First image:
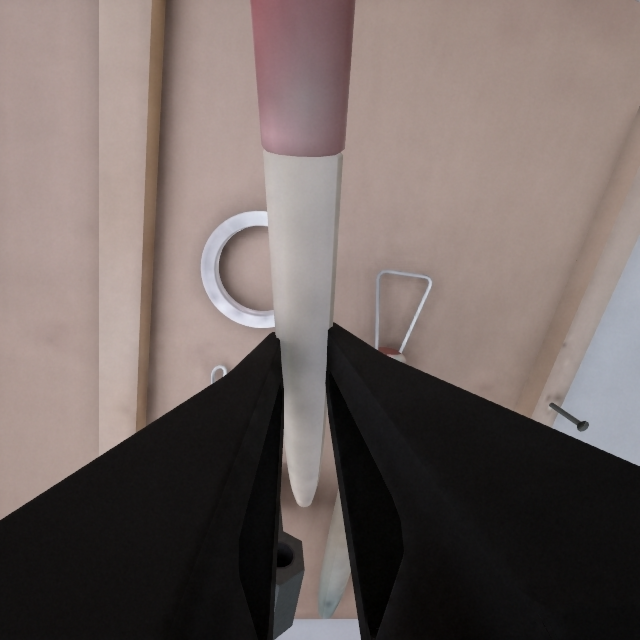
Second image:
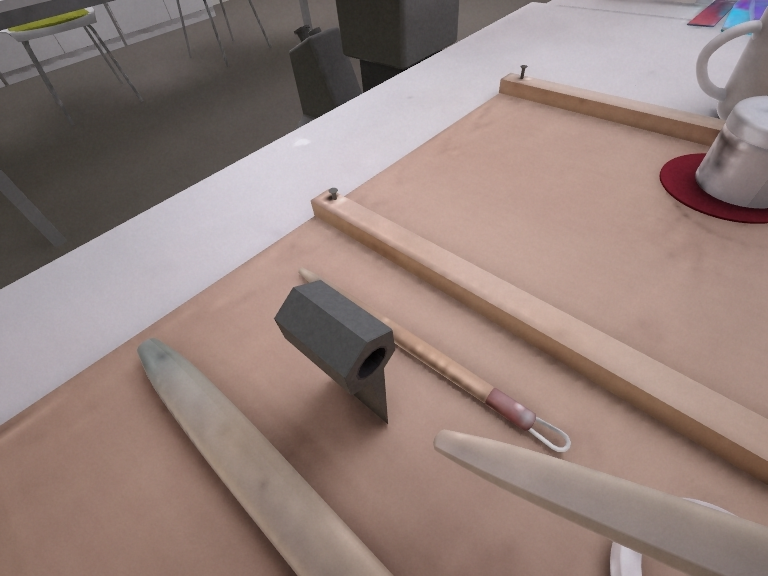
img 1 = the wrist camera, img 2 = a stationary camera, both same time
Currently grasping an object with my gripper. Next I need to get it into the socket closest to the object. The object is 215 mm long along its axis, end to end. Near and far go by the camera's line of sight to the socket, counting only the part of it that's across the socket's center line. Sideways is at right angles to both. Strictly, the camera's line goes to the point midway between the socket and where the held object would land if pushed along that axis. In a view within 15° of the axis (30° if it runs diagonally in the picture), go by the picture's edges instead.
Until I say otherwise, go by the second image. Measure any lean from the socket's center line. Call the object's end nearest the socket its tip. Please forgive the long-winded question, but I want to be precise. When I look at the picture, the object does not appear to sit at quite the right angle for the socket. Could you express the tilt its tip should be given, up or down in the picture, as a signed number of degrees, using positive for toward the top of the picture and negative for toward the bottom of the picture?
+17°

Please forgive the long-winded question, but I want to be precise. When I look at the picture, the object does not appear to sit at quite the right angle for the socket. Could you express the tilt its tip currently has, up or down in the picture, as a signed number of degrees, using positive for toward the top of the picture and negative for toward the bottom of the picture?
-17°

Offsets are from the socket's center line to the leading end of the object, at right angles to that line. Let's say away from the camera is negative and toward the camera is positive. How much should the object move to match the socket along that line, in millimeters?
-3 mm

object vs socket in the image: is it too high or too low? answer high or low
low

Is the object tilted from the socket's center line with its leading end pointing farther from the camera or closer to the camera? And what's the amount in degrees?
18° farther

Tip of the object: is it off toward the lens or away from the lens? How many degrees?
Away from the lens, 18°

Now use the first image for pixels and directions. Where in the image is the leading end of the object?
(304, 501)

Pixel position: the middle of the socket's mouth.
(278, 554)

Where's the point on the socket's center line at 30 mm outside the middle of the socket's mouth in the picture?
(287, 508)

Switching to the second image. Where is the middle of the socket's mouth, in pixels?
(372, 362)

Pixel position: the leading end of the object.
(437, 439)

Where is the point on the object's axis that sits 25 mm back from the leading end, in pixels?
(514, 468)

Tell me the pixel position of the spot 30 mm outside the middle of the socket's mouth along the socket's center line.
(437, 412)

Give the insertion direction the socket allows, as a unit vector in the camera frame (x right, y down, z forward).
[-0.74, -0.47, 0.48]

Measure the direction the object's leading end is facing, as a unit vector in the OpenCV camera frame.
[-0.77, -0.08, 0.64]

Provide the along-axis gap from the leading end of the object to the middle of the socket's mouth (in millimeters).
35

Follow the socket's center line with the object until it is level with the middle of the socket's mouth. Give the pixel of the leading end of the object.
(358, 375)

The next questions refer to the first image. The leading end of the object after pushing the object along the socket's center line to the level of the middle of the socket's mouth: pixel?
(292, 556)

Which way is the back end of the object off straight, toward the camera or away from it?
Toward the camera, by 23°.

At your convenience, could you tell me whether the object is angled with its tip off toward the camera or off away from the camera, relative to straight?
Away
